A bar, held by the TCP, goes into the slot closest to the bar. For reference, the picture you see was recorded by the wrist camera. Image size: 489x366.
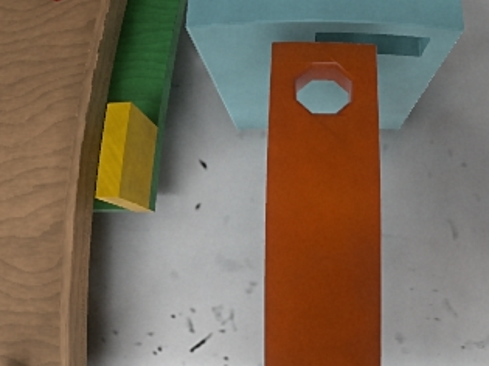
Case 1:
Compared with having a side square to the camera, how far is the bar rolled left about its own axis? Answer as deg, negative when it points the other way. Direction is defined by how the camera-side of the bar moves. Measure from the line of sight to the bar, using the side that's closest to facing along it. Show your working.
Across its leading end, its midline runs from (272, 50) to (374, 52)
Square to the camera, that would run from (272, 51) to (374, 51)
So it's rolled about 2° right
Final answer: -2
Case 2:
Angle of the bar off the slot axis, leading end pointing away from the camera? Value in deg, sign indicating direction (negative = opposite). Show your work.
If it were straight, the bar would be seen about 63° from end-on
It's seen about 57° from end-on
Its back end leans 63 - 57 = 6° toward the camera, so its leading end points away from the camera
Final answer: 6
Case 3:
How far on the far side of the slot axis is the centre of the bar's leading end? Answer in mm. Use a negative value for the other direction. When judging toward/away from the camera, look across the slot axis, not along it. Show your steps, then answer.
Leading end at (323, 50), slot at (371, 44)
Gap along the axis ≈ 3.5 mm
Pushed straight in, it lands at (323, 38)
Its miss has a component of 6.3 px toward the camera
Scale that way ≈ 1.83 px/mm
Offset = 6.3 / 1.83 = 3.4 mm
Final answer: -3.4
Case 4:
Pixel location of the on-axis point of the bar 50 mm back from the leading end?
(322, 251)
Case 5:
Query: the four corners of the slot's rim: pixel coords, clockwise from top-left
(315, 32), (431, 38), (420, 57), (314, 52)
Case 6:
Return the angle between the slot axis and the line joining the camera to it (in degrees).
62°
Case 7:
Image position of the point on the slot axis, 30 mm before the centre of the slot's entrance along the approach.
(374, 155)
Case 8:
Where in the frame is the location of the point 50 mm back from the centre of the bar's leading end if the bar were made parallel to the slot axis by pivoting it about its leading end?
(325, 253)
